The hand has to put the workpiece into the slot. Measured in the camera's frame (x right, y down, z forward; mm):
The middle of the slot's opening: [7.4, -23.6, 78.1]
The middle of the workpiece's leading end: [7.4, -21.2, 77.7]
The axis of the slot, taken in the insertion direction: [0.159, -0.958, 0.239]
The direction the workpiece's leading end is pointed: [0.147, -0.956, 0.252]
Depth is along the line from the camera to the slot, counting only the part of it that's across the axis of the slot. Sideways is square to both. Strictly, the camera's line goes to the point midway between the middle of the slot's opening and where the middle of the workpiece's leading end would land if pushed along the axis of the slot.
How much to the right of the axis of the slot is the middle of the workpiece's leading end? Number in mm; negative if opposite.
0

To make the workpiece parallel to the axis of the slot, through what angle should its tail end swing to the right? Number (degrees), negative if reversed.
-0.7

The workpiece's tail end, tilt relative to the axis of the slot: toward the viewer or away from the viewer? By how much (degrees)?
0.7 degrees toward
